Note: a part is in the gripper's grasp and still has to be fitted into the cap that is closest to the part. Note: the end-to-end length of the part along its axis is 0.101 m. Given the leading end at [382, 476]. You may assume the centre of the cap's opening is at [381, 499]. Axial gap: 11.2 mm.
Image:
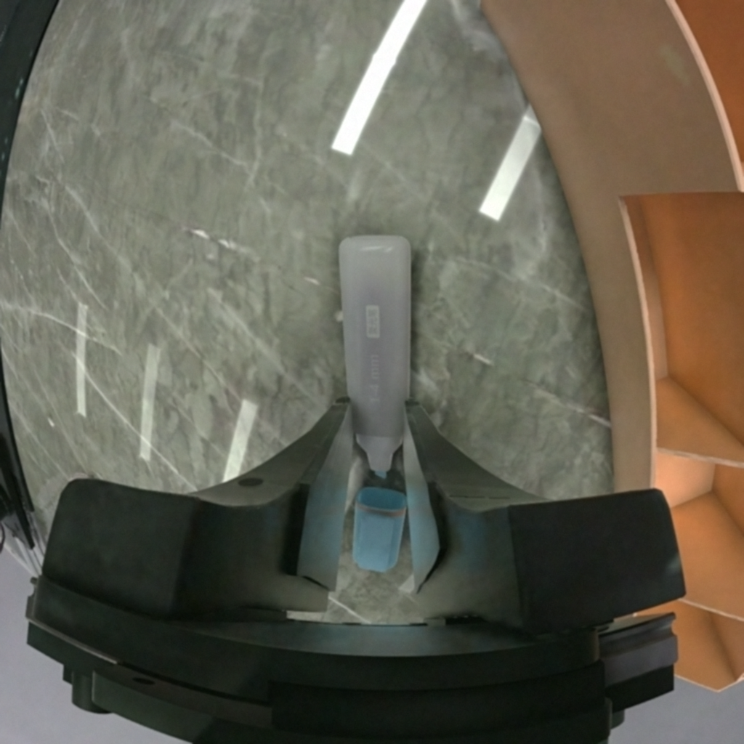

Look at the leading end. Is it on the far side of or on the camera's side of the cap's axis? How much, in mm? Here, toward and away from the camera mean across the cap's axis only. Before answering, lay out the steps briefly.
Leading end at [382, 476], cap at [381, 499]
Gap along the axis ≈ 11.2 mm
Pushed straight in, it lands at [380, 495]
Its miss has a component of 3.3 px away from the camera
Scale that way ≈ 1.43 px/mm
Offset = 3.3 / 1.43 = 2.3 mm
=> far side, 2.3 mm
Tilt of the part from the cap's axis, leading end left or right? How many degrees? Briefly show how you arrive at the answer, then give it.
Leading end at [382, 476]
50 mm back along its center line: [380, 377]
If it were straight, that would be at [392, 373]
The difference has a component of 11.5 px left
At about 2.66 px/mm, that's 11.5 / 2.66 = 4.3 mm
Its tail end leans asin(4.3 / 50) = 5° that way, so its leading end points right
=> right, 5°
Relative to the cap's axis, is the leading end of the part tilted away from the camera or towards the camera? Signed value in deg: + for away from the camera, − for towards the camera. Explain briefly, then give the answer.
Leading end at [382, 476]
50 mm back along its center line: [380, 377]
If it were straight, that would be at [392, 373]
The difference has a component of 4.5 px towards the camera
At about 1.05 px/mm, that's 4.5 / 1.05 = 4.3 mm
Its tail end leans asin(4.3 / 50) = 5° that way, so its leading end points away from the camera
=> 5
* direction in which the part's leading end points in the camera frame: [0.03, 0.89, 0.46]
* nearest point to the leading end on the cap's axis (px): [383, 480]
